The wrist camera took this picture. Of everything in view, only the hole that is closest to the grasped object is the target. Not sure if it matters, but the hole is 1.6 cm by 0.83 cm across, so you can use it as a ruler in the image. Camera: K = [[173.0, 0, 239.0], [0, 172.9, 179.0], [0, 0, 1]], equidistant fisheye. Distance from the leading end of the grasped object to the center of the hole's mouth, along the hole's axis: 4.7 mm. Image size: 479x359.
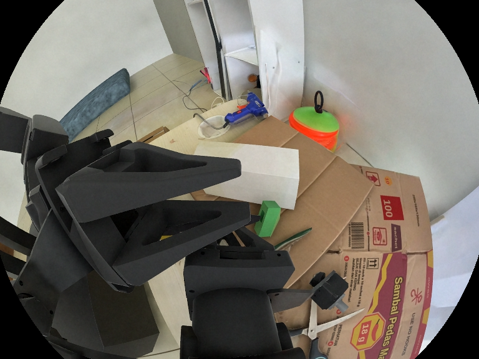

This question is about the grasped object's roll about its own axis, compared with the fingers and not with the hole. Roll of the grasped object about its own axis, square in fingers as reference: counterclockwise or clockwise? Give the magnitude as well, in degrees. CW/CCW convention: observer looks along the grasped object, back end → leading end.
Hard to tell from this view: somewhere between 19° clockwise and 24° counterclockwise. I'd look again from closer, or from another side.

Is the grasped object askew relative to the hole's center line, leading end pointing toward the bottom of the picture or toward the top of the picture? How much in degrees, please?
Up, 7°

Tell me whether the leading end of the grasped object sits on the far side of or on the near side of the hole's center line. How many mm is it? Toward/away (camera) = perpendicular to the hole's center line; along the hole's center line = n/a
Hard to tell from this view: probably between 12.0 mm to the near side and 1.0 mm to the far side. I'd look again from closer, or from another side.

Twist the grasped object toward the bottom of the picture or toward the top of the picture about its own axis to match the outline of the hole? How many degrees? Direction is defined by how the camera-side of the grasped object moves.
Unclear from this view: somewhere between 18° up and 25° down. I'd look again from closer, or from another side.

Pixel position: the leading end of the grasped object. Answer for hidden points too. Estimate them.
(260, 218)

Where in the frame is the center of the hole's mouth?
(261, 216)

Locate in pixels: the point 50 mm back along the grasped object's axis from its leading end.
(222, 223)

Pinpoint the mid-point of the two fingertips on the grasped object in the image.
(224, 221)

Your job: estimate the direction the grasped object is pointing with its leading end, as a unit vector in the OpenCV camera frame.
[0.91, -0.02, 0.40]

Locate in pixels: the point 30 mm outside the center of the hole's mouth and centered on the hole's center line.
(240, 216)

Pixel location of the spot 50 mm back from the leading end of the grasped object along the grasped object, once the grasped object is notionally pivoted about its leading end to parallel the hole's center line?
(221, 218)

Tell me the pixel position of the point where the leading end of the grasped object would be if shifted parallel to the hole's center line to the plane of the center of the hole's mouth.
(263, 218)
